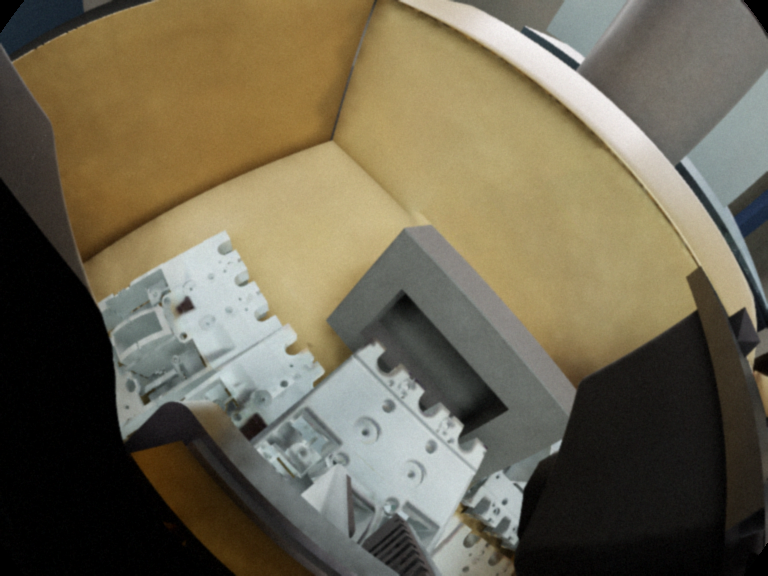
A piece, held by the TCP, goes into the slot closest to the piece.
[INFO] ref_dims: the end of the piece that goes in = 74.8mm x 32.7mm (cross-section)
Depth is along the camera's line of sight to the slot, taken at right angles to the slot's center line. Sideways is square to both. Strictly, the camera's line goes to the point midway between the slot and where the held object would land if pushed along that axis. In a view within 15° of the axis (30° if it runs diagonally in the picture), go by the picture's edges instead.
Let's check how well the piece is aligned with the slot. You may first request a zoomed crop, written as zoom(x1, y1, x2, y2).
zoom(270, 230, 610, 570)
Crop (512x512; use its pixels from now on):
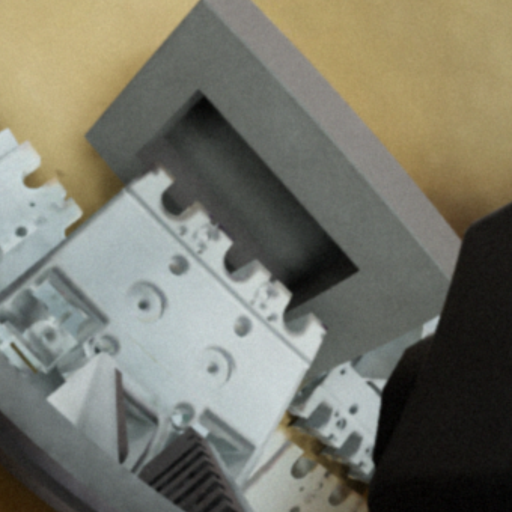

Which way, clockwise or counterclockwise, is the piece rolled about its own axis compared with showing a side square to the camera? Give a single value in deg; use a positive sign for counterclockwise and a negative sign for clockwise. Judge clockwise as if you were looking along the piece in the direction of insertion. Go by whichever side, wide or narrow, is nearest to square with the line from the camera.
-14

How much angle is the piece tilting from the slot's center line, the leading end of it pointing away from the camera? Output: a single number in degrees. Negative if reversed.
-12

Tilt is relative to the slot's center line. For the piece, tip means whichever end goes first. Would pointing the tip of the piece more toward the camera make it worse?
Yes

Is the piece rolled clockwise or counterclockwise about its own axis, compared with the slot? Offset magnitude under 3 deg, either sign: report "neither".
neither

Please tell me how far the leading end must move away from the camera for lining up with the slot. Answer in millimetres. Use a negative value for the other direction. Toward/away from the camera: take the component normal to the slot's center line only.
-13.6
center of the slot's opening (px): (243, 212)
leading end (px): (215, 267)
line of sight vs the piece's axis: 53 deg
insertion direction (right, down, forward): [0.47, -0.22, 0.86]
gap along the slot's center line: 14.4 mm
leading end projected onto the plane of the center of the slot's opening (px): (232, 245)
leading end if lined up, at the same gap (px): (226, 233)
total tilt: 12 deg
